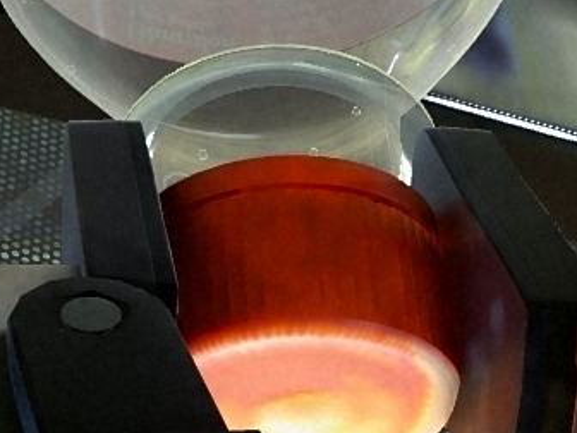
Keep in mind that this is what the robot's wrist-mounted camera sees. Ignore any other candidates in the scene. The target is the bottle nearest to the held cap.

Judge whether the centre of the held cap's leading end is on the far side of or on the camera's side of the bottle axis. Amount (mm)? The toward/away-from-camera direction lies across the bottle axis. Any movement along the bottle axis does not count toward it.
camera's side, 0.3 mm

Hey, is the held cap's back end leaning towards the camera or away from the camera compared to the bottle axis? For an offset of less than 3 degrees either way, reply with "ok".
away

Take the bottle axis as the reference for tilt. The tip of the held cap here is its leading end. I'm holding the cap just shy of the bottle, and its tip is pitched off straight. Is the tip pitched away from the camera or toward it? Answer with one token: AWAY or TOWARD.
TOWARD
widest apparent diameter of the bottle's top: 336 px
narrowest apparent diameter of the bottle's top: 240 px
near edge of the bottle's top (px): [262, 54]
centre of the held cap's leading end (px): [280, 247]

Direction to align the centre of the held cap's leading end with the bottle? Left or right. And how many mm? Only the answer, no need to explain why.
0.0 mm
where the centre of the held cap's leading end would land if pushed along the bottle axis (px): [274, 180]
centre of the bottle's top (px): [274, 182]
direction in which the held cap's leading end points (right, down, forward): [0.02, -0.73, 0.68]
